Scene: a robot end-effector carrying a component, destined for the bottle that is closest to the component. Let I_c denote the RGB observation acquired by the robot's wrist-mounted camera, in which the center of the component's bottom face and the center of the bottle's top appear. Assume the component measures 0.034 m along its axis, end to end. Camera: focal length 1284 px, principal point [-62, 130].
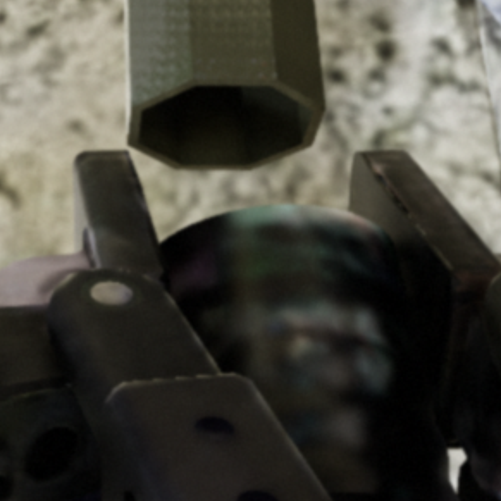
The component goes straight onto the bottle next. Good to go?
No. Tilt the component's back end 5 degrees to the left and 8 degrees away from the viewer, pivoting on its leading end. Shift the component 3.7 mm to the left. Then slide it straight on.
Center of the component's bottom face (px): [264, 275]
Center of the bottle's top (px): [223, 127]
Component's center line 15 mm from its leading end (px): [284, 389]
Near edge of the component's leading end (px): [259, 205]
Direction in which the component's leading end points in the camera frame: [0.00, -0.79, 0.61]
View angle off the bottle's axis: 61 degrees
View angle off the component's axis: 60 degrees
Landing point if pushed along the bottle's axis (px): [253, 131]
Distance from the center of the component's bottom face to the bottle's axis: 4.0 mm
